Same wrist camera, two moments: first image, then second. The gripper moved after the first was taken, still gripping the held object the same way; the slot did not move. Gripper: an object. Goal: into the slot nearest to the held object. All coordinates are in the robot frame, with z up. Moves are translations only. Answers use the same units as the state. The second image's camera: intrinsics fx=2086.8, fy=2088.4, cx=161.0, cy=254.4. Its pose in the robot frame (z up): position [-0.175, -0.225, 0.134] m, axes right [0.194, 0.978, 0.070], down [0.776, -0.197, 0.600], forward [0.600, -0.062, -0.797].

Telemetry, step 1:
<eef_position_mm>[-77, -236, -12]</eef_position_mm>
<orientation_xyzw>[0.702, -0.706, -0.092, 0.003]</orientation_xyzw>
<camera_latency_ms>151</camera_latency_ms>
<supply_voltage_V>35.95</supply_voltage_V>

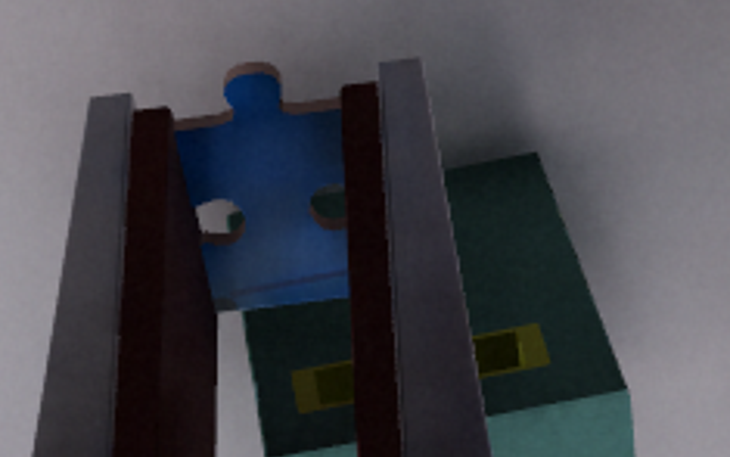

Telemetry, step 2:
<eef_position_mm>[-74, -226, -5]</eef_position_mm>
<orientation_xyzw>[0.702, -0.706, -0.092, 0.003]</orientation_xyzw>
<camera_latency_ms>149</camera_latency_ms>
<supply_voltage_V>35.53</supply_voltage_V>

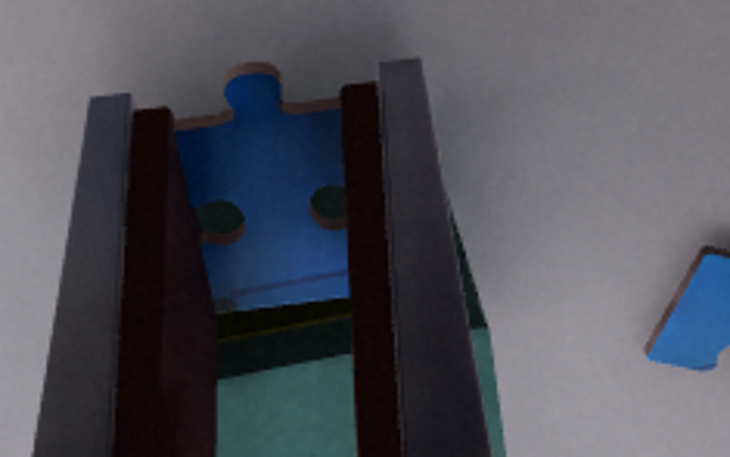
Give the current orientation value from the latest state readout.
[0.702, -0.706, -0.092, 0.003]
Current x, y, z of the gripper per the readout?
[-74, -226, -5]
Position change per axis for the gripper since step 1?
[3, 10, 7]
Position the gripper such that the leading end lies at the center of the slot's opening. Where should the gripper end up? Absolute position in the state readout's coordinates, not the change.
[-69, -227, -10]
